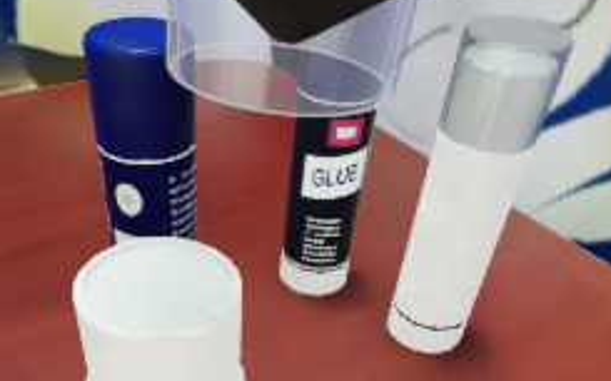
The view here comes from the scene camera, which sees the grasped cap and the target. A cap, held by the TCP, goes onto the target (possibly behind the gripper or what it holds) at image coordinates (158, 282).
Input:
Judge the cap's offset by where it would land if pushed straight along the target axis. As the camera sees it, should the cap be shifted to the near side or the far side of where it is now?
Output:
the near side
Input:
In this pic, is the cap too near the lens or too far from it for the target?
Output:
Too far
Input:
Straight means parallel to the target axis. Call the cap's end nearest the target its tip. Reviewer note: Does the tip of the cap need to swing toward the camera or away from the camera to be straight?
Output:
The tip needs to swing 2.6° away from the camera.
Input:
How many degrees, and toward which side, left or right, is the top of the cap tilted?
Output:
3.8 degrees, right
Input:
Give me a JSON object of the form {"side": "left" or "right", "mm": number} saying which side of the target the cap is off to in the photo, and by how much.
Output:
{"side": "right", "mm": 14.8}
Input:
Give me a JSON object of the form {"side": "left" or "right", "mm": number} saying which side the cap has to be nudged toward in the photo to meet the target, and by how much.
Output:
{"side": "left", "mm": 14.8}
